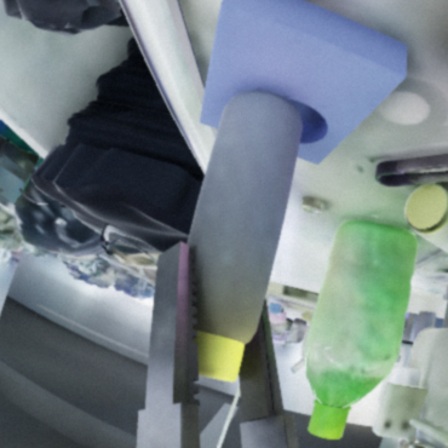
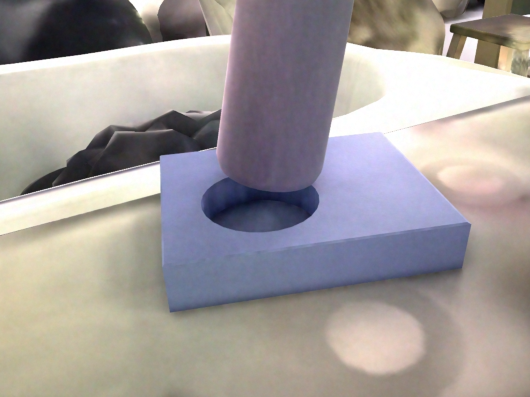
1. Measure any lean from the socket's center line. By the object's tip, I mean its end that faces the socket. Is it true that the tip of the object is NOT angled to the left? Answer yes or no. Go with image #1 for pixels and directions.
no
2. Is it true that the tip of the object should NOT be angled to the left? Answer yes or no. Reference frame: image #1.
yes
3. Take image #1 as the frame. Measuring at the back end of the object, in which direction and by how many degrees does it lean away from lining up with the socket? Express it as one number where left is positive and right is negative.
-3.3°
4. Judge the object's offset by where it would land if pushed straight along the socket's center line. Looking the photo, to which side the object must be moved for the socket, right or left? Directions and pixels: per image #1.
Right
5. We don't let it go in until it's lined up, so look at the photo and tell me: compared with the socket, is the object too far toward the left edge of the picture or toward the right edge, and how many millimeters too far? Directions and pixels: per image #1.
Toward the left edge, 12.1 mm
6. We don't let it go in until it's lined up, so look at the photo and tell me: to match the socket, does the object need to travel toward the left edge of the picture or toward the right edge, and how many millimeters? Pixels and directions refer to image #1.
Toward the right edge, 12.1 mm
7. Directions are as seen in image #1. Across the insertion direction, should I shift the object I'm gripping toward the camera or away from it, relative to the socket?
I should shift it away from the camera.
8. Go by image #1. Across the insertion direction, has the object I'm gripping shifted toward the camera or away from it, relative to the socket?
It has shifted toward the camera.
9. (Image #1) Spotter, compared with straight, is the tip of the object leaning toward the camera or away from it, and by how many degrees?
Away from the camera, 9.0°
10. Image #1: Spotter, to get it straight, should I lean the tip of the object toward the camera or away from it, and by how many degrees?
Toward the camera, 9.0°
